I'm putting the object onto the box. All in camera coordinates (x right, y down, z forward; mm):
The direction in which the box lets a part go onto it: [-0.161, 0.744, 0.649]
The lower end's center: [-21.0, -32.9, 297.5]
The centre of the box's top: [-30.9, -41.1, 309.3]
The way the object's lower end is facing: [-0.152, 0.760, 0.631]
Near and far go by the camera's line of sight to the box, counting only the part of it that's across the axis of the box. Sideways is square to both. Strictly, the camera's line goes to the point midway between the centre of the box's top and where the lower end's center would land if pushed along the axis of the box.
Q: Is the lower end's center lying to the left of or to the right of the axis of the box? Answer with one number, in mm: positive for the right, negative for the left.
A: 9.7
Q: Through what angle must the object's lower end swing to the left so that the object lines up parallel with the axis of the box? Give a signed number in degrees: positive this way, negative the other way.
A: 0.5
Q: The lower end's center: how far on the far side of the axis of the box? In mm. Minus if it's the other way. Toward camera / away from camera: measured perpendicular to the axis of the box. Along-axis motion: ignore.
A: -14.3
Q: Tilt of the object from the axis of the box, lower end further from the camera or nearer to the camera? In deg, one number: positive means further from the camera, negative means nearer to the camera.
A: -1.4
